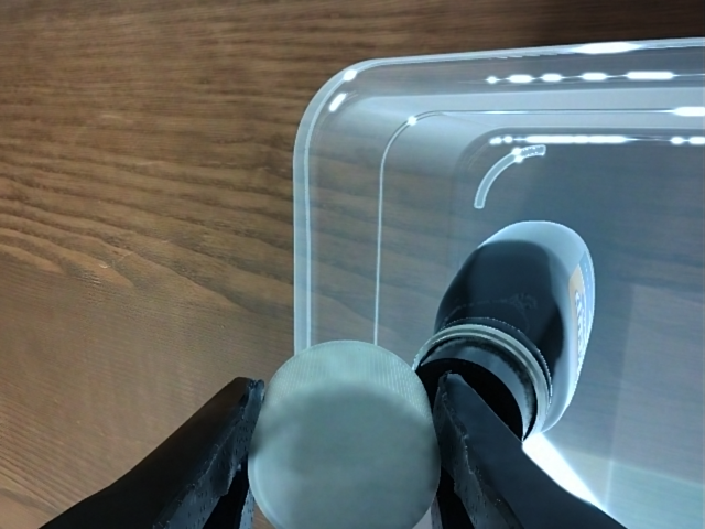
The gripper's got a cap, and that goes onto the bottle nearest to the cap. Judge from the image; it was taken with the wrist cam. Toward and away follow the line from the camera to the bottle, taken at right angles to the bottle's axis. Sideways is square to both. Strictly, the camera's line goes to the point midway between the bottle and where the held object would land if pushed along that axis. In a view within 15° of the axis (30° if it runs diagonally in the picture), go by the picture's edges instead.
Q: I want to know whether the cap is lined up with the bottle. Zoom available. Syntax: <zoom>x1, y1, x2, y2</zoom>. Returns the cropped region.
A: <zoom>210, 150, 580, 520</zoom>
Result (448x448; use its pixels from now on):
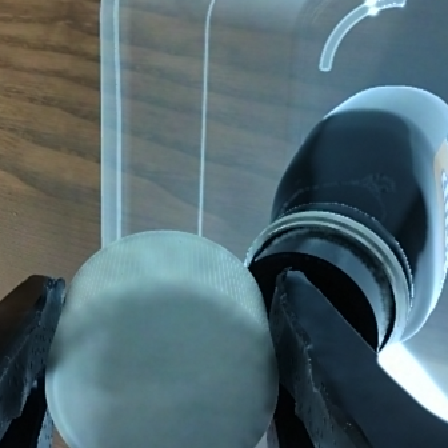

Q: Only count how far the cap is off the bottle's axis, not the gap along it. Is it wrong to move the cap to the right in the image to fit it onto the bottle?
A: No

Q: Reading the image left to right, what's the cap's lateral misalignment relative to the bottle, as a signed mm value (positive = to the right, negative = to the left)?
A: -15.0 mm

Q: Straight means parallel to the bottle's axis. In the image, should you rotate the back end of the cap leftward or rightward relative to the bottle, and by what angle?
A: Leftward, 23°

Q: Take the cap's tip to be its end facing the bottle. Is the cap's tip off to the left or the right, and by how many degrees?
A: The left, 23°
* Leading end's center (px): (163, 326)
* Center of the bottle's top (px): (299, 325)
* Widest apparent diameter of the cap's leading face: 206 px
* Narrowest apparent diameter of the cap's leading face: 186 px
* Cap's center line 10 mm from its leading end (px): (162, 365)
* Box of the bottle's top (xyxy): [228, 253, 378, 397]
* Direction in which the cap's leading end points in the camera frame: [0.00, -0.23, 0.97]
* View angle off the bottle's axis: 32 deg
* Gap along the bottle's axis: 18.0 mm
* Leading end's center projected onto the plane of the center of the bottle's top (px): (215, 278)
